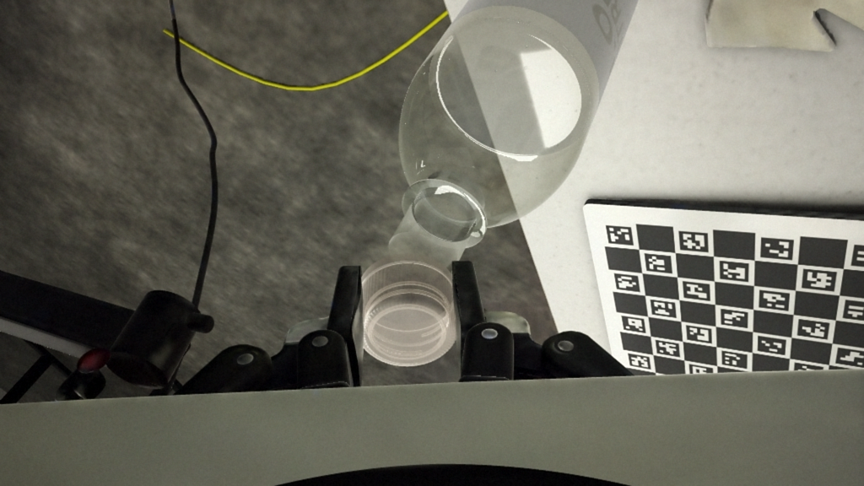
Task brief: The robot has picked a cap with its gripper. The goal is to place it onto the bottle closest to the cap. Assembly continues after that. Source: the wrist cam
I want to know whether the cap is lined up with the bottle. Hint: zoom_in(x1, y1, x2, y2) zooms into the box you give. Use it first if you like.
zoom_in(330, 140, 540, 350)
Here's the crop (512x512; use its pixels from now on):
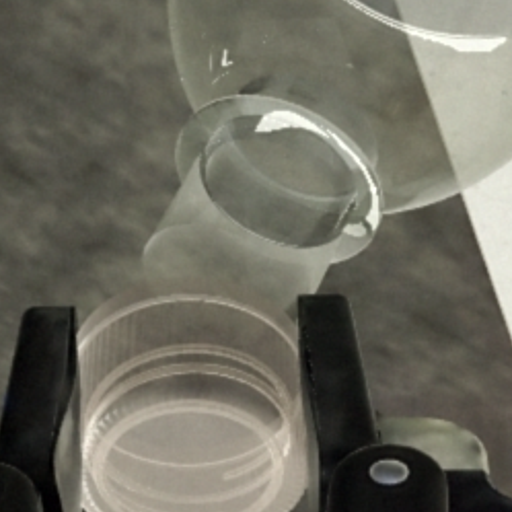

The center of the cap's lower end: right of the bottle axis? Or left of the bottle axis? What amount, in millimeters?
right, 1.1 mm

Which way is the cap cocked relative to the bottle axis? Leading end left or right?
left

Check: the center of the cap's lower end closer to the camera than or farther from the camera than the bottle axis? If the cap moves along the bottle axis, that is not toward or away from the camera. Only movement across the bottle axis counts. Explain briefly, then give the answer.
Leading end at [188, 366], bottle at [272, 193]
Gap along the axis ≈ 30.4 mm
Pushed straight on, it lands at [272, 209]
Its miss has a component of 14.1 px farther from the camera
Scale that way ≈ 4.51 px/mm
Offset = 14.1 / 4.51 = 3.1 mm
So: farther

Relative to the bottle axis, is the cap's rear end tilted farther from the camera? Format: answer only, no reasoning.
no

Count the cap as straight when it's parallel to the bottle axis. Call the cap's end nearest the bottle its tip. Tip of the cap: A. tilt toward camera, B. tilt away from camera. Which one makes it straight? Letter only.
A

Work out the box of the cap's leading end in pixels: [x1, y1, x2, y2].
[71, 276, 306, 448]

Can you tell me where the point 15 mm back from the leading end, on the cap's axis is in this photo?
[189, 449]

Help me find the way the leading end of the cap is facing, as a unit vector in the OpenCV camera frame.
[-0.04, -0.63, 0.77]

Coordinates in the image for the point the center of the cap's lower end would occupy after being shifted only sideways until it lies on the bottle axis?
[187, 350]
